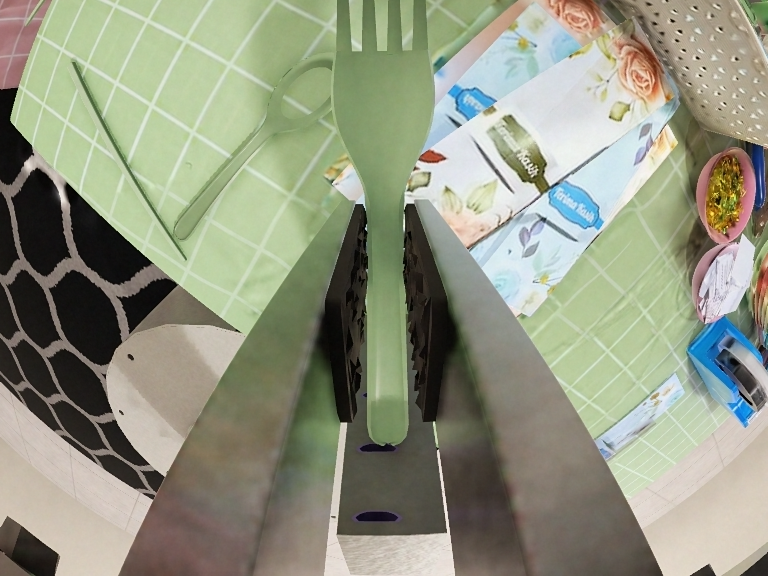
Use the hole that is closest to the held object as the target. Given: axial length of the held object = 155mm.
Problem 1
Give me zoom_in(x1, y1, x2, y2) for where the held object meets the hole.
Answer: zoom_in(300, 300, 500, 500)
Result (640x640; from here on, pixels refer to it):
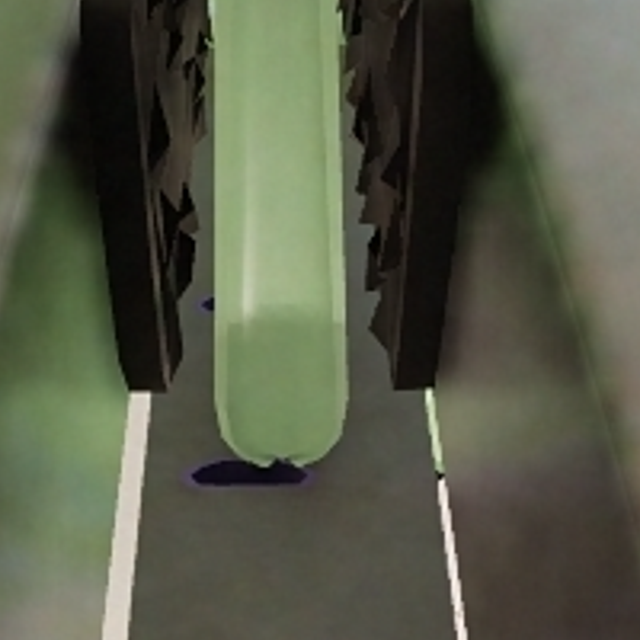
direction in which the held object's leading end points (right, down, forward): [0.01, 0.88, 0.47]
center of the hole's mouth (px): [249, 472]
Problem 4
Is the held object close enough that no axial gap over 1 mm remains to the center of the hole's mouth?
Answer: no
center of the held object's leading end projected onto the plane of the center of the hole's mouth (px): [282, 530]
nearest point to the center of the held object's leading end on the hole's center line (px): [245, 399]
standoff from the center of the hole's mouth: 16 mm
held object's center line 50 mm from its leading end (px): [278, 143]
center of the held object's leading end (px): [281, 460]
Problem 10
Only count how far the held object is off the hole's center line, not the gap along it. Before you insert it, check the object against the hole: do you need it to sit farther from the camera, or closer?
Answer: Farther
